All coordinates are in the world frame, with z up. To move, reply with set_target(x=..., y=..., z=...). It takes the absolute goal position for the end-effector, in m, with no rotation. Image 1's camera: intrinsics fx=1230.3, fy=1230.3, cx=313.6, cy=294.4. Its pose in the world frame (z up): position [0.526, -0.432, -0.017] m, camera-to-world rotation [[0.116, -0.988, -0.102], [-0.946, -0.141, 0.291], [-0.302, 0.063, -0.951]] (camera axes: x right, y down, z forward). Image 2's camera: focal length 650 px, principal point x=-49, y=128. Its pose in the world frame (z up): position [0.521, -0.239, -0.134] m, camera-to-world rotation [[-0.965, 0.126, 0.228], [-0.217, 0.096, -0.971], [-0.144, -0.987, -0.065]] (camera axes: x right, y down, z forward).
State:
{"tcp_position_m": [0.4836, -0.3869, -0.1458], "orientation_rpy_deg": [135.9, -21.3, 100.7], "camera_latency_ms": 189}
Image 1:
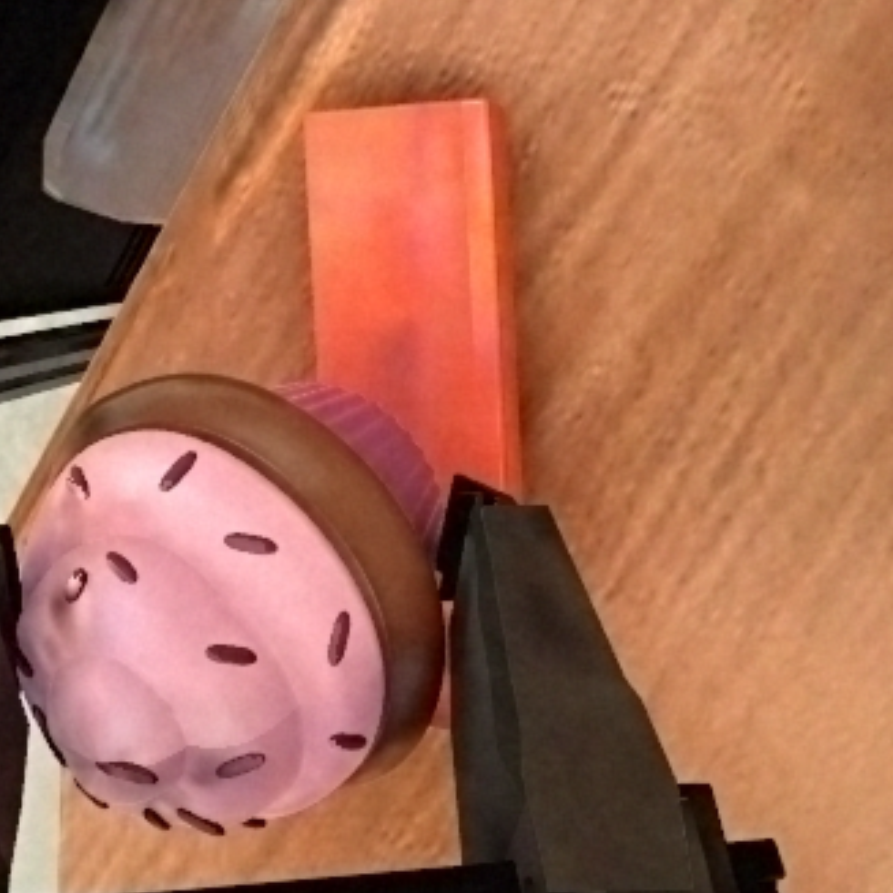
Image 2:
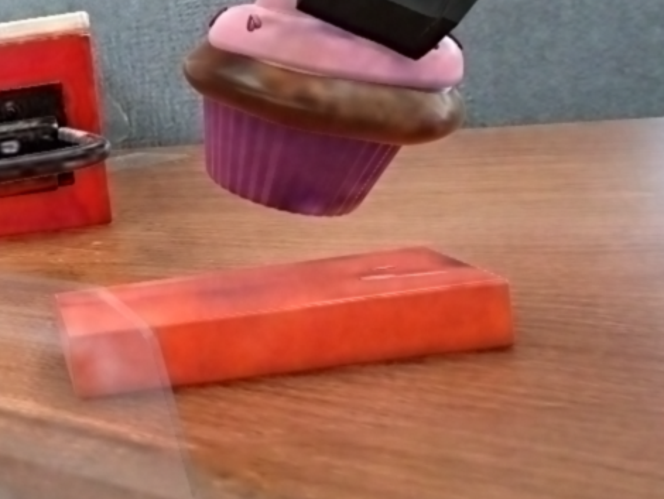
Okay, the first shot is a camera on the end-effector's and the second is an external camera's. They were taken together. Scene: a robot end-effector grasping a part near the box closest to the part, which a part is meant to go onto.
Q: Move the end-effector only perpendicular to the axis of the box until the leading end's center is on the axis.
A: set_target(x=0.4892, y=-0.3901, z=-0.1458)
